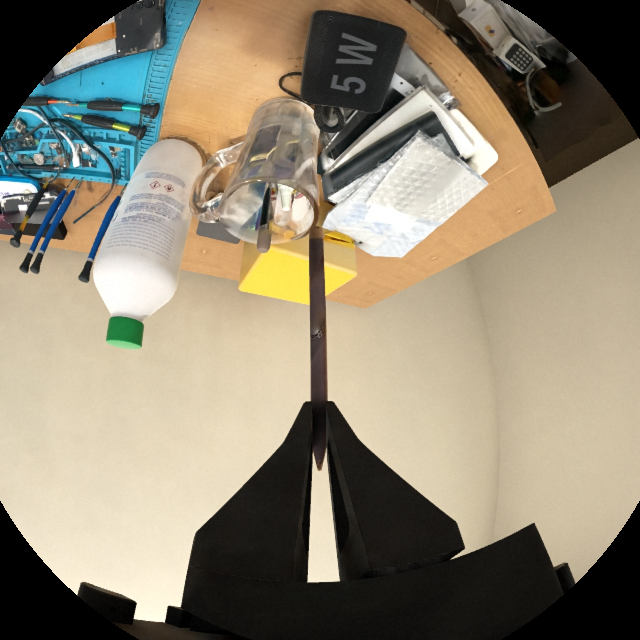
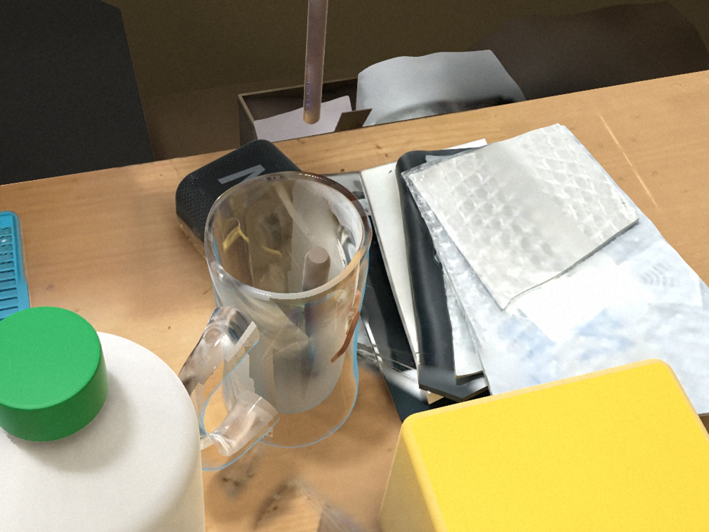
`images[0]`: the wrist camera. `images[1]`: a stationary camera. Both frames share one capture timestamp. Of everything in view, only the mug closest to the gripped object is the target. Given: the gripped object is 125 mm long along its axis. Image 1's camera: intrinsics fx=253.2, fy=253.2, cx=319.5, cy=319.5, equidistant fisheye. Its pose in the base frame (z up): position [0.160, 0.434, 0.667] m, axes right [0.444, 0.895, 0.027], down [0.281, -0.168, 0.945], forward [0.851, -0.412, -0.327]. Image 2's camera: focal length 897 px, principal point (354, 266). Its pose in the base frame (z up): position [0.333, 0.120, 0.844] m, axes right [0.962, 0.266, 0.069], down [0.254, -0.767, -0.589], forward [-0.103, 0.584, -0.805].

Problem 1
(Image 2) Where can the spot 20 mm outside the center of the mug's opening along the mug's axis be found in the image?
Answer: (288, 201)

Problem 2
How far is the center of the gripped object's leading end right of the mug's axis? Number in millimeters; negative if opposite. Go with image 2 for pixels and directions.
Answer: 8.5

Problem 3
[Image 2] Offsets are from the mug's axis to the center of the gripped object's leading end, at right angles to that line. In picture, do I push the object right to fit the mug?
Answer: No

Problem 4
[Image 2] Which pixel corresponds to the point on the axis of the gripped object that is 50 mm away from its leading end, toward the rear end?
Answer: (316, 25)

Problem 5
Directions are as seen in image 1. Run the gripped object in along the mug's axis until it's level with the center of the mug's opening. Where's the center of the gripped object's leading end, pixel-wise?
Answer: (315, 194)

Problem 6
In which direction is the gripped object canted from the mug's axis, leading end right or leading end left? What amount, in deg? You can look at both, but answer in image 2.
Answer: 0°

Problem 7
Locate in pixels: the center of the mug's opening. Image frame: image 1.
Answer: (267, 216)

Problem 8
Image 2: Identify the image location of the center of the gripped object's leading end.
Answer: (311, 119)

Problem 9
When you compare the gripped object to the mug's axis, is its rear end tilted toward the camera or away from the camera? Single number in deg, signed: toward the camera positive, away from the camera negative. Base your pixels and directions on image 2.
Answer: 1

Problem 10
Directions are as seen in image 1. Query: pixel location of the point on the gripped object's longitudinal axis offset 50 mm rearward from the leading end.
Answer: (317, 311)

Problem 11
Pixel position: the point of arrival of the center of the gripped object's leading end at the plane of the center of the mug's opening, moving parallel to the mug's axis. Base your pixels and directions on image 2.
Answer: (309, 166)

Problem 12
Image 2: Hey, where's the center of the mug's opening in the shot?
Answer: (287, 232)

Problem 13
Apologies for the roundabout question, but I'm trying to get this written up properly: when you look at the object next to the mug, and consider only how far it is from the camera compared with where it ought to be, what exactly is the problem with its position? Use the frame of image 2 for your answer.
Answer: It's too far from the camera

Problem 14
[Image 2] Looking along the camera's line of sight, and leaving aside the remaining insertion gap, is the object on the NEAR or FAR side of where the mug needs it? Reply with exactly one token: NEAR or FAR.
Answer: FAR

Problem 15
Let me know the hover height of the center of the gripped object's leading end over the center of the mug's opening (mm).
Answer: 29.3 mm

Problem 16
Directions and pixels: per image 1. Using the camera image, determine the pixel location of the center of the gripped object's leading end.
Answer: (316, 229)

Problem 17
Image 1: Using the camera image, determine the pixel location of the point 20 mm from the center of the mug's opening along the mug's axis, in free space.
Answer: (265, 239)
